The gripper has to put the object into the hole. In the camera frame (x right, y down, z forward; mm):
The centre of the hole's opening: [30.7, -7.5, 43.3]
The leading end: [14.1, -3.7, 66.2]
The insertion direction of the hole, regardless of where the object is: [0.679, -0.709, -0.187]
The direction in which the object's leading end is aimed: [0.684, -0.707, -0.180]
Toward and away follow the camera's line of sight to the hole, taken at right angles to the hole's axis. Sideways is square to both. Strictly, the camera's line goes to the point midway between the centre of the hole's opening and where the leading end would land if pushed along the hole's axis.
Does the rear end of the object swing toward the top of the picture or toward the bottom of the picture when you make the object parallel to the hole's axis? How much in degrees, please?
0°
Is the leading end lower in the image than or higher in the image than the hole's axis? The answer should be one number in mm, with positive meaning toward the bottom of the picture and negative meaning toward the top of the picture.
-13.3
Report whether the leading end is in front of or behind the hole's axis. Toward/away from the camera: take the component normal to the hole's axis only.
Behind
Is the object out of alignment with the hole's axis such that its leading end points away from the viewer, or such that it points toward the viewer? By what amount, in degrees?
1° away
